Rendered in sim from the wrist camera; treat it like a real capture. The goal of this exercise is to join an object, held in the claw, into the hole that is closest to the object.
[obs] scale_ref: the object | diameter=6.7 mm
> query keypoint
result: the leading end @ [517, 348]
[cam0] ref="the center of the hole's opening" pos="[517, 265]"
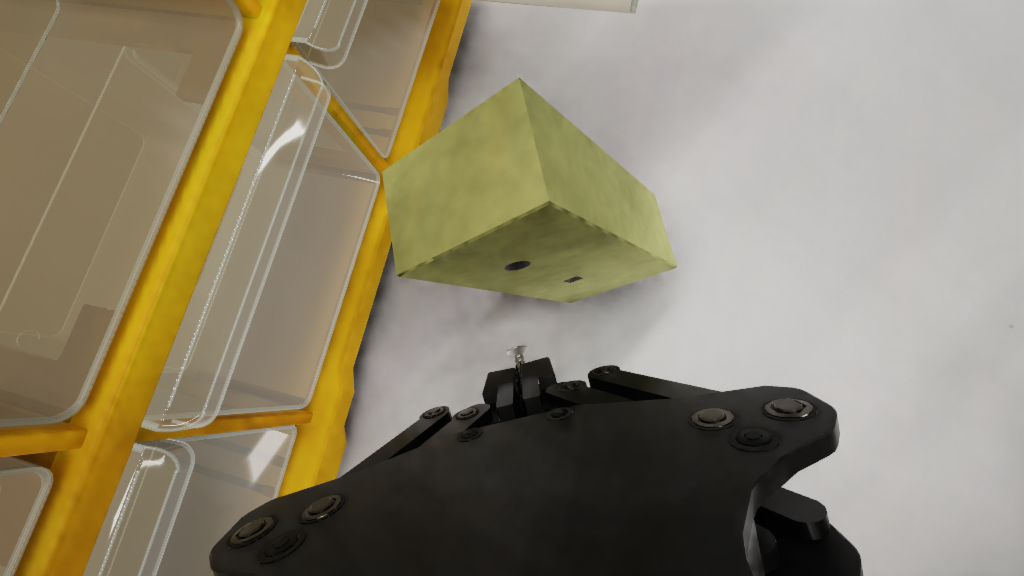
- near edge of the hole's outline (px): [517, 262]
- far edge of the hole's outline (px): [518, 269]
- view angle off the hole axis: 73 degrees
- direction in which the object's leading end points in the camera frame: [-0.21, -0.91, 0.35]
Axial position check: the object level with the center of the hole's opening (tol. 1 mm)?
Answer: no
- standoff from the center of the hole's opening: 25.3 mm
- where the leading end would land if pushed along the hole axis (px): [501, 271]
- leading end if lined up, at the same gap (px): [534, 343]
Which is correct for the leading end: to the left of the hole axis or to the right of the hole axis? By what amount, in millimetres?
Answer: 5.5 mm left
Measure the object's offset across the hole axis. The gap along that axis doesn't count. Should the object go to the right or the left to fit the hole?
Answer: It should go to the right.
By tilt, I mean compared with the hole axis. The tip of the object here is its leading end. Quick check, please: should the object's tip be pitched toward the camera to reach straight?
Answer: Yes
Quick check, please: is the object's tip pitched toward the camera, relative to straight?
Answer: No
